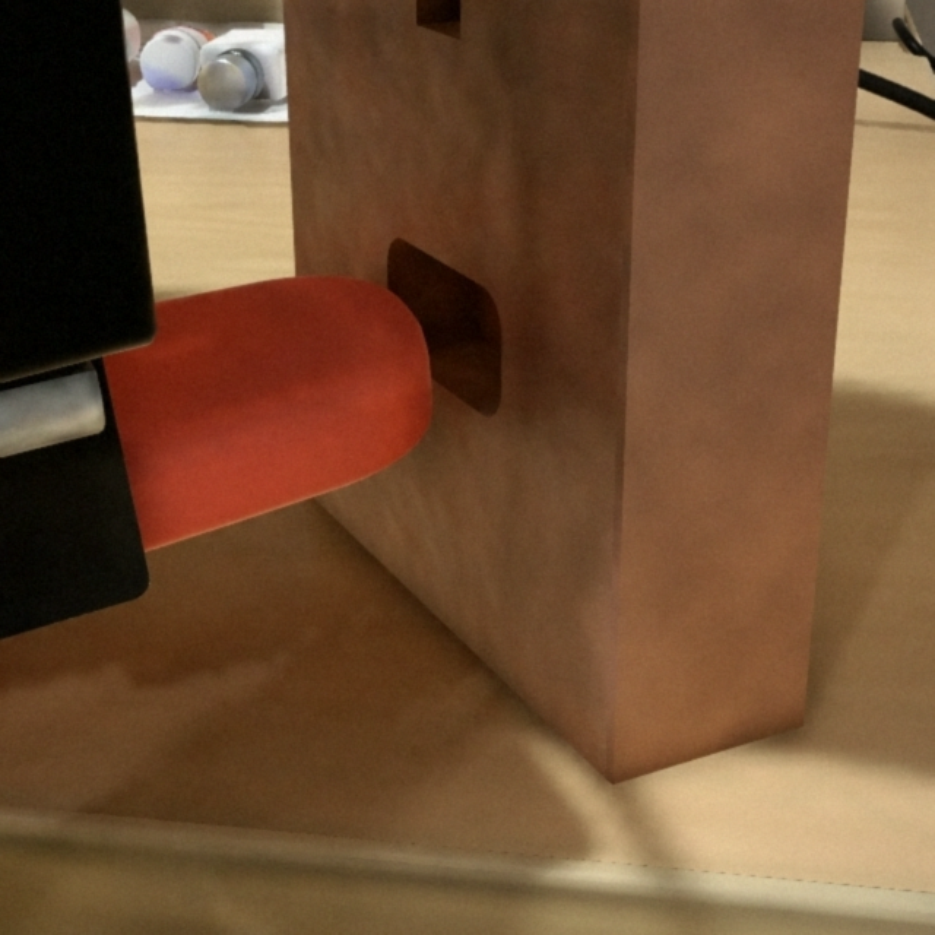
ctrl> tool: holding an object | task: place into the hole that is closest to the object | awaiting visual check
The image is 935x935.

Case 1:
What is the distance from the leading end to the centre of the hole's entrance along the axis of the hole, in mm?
2.0 mm
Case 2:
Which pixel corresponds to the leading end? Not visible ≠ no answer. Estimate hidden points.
[416, 352]
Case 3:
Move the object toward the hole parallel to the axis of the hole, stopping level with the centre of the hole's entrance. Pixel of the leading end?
[429, 349]
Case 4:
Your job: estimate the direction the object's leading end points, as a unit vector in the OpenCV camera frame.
[0.92, -0.26, 0.28]
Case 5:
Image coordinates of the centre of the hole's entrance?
[441, 324]
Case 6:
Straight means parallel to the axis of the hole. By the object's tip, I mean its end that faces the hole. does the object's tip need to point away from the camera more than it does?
yes
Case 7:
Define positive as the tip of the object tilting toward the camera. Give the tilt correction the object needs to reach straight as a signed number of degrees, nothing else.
-8
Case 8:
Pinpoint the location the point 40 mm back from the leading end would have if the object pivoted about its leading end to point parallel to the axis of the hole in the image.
[137, 401]
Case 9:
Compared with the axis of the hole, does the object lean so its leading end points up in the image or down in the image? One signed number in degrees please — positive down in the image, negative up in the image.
-4
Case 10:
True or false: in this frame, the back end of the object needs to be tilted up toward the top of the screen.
True
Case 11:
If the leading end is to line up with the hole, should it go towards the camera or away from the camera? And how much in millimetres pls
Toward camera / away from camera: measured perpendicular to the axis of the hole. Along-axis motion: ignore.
towards, 5.3 mm
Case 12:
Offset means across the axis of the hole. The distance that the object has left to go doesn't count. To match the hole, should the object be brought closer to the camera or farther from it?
Closer
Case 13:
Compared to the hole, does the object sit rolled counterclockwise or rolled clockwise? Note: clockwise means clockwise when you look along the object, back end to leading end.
clockwise
